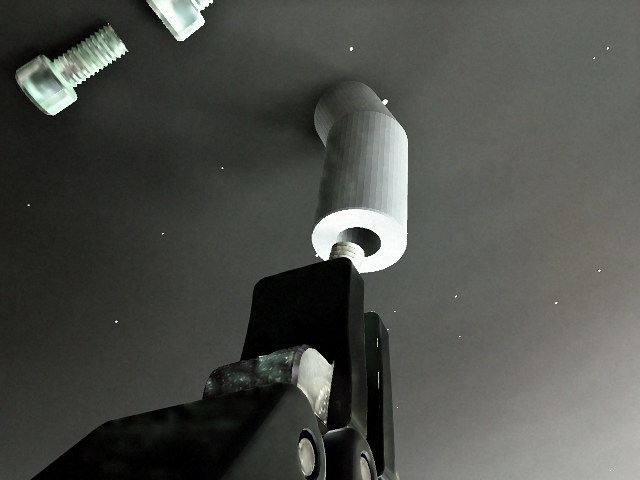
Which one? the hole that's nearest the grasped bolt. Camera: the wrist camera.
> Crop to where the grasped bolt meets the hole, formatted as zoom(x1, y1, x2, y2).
zoom(290, 180, 410, 300)
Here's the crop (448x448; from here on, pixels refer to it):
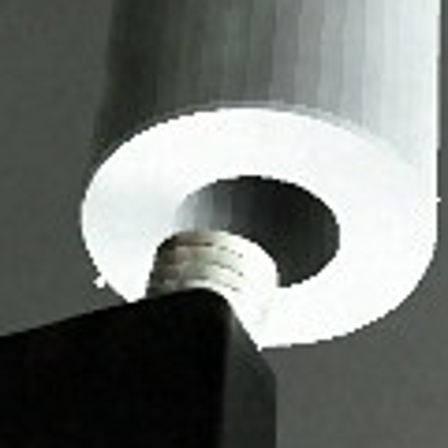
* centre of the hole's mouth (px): (255, 234)
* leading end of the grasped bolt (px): (215, 269)
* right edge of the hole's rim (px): (341, 242)
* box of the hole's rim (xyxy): [171, 175, 341, 289]
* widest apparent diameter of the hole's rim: 171 px
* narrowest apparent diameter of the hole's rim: 114 px
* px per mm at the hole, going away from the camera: 10.8
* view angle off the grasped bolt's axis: 54°
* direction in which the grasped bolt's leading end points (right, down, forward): [0.23, -0.77, 0.60]
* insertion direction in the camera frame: [0.11, -0.74, 0.67]

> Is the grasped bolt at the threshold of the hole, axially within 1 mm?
no
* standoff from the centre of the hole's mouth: 5.0 mm
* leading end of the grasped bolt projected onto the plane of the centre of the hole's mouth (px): (221, 208)

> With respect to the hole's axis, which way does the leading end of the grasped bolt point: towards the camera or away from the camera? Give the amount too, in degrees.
4° towards

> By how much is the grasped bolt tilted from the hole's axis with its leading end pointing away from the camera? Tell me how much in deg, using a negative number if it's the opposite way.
-4

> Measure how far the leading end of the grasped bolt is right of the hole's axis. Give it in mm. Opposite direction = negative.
-2.2

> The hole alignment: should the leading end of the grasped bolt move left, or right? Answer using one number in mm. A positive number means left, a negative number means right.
-2.2

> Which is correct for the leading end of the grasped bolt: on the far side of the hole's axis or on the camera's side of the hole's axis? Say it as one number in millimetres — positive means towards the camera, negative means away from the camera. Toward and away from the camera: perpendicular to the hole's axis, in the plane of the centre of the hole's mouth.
2.1

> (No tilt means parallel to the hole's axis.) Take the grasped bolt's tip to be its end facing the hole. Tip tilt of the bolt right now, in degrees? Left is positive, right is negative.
-7°

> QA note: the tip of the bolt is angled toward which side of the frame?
Right
